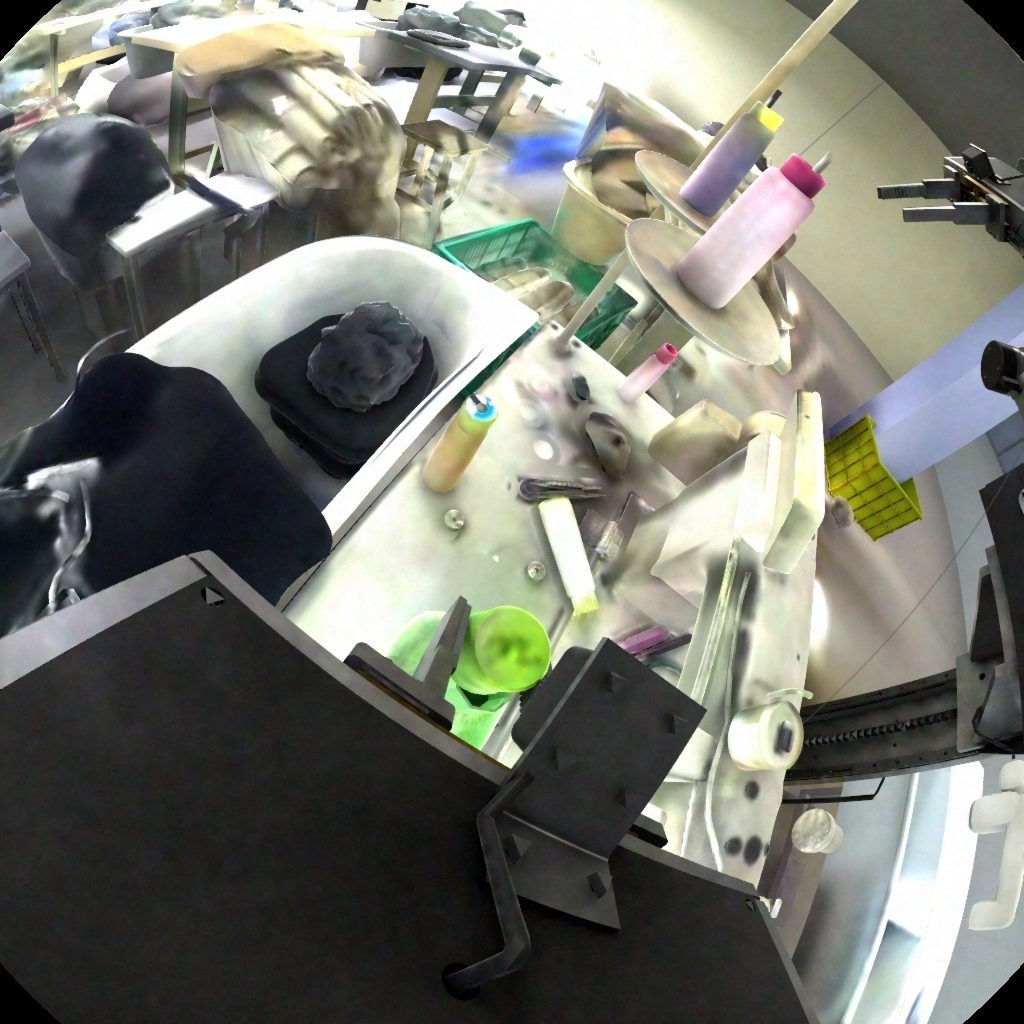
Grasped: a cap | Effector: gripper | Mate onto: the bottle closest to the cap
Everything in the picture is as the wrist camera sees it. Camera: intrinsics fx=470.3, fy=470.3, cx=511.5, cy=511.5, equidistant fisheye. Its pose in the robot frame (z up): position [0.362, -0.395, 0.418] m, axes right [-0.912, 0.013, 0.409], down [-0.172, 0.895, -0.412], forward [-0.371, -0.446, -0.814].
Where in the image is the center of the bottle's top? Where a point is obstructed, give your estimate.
(487, 680)

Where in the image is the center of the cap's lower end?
(481, 652)

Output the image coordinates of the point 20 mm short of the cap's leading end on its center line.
(499, 646)

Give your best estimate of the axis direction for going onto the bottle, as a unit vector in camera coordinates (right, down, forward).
[-0.41, 0.41, 0.81]

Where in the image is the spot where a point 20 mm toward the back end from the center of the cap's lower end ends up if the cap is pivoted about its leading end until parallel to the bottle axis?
(499, 645)

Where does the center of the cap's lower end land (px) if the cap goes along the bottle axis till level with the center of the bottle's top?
(470, 657)

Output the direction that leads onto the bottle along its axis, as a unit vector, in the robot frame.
[0.00, 0.00, -1.00]

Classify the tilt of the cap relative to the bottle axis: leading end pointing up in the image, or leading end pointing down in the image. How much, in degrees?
1.1° up

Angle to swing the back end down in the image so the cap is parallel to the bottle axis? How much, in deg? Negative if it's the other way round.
-1.1

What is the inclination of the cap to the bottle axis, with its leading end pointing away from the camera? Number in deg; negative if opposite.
0.8

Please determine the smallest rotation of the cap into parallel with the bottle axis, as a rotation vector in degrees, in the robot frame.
[1, 0, 0]

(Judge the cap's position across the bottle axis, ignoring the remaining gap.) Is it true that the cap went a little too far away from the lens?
No

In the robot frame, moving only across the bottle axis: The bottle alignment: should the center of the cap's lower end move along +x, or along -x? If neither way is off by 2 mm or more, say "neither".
-x
